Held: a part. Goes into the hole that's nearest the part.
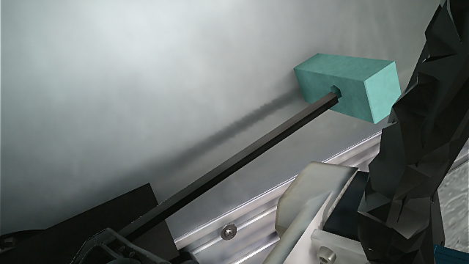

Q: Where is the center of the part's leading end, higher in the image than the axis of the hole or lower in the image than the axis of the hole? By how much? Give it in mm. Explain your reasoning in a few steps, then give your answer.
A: Leading end at x=333, y=97, hole at x=336, y=91
Gap along the axis ≈ 4.8 mm
Pushed straight in, it lands at x=339, y=93
Its miss has a component of 3.4 px down in the image
Scale that way ≈ 1.65 px/mm
Offset = 3.4 / 1.65 = 2.1 mm
Answer: lower, 2.1 mm
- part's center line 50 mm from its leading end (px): x=267, y=141
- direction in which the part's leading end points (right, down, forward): [0.82, -0.52, 0.25]
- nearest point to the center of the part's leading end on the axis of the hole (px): x=330, y=95
